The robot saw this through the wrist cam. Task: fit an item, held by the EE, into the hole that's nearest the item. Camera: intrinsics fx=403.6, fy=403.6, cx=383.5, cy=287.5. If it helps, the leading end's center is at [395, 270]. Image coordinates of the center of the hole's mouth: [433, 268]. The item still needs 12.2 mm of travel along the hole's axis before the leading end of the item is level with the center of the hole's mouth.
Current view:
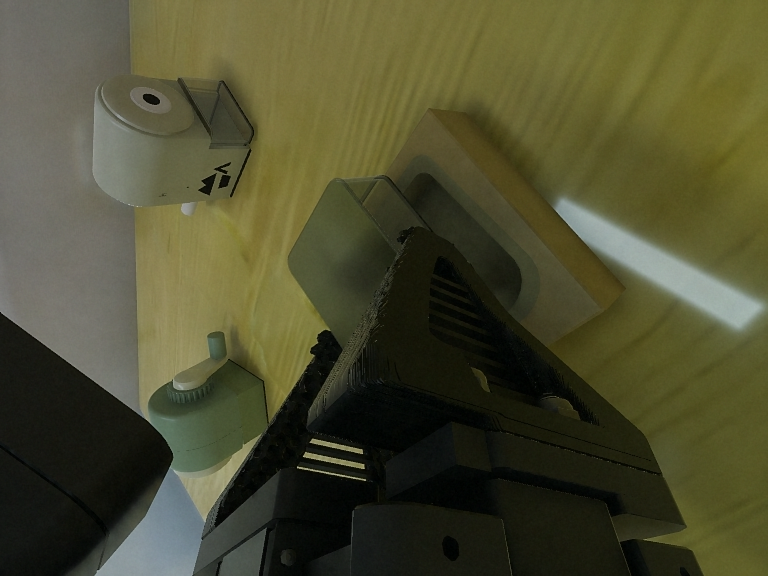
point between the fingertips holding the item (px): [385, 287]
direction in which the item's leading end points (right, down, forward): [0.64, -0.26, 0.72]
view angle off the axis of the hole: 37°
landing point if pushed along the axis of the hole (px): [414, 264]

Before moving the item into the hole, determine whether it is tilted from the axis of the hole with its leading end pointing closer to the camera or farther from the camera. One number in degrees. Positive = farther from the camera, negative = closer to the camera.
1

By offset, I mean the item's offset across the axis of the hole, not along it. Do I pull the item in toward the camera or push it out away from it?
Pull it in toward the camera, 8.5 mm.

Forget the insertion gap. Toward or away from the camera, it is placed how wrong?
Too far away from the camera
